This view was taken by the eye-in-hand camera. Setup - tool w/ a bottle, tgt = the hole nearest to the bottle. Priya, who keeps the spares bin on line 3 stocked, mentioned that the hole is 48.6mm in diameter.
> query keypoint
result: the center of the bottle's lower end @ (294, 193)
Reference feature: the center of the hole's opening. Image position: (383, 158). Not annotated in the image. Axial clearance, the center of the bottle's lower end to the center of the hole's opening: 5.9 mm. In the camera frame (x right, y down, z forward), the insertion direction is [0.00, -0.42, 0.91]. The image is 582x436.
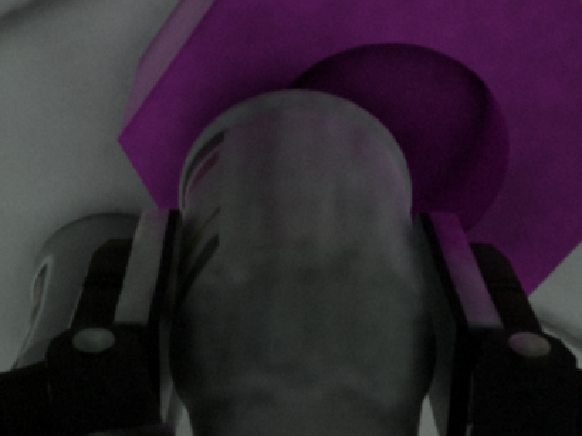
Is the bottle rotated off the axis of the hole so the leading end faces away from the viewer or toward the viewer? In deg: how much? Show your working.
If it were straight, the bottle would be seen about 30° from end-on
It's seen about 29° from end-on
Its rear end leans 30 - 29 = 1° toward the viewer, so its leading end points away from the viewer
So: 1 degree away
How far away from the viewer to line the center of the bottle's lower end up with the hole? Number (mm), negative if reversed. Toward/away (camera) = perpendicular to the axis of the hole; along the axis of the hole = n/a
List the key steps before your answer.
Leading end at (294, 193), hole at (383, 158)
Gap along the axis ≈ 5.9 mm
Pushed straight in, it lands at (294, 178)
Its miss has a component of 7.2 px away from the viewer
Scale that way ≈ 4.49 px/mm
Offset = 7.2 / 4.49 = 1.6 mm
So: -1.6
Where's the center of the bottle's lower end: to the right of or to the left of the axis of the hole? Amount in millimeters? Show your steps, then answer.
Leading end at (294, 193), hole at (383, 158)
Gap along the axis ≈ 5.9 mm
Pushed straight in, it lands at (294, 178)
Its miss has a component of 91.4 px to the left
Scale that way ≈ 5.13 px/mm
Offset = 91.4 / 5.13 = 17.8 mm
So: 17.8 mm left
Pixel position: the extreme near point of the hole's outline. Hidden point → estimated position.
(370, 44)
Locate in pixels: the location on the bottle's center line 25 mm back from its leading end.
(298, 264)
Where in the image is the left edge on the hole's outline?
(260, 175)
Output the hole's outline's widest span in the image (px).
251
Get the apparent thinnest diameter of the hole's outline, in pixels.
219
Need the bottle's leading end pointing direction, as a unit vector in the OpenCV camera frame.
[0.00, -0.39, 0.92]
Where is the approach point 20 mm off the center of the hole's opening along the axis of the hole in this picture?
(395, 212)
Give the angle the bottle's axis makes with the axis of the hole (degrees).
2
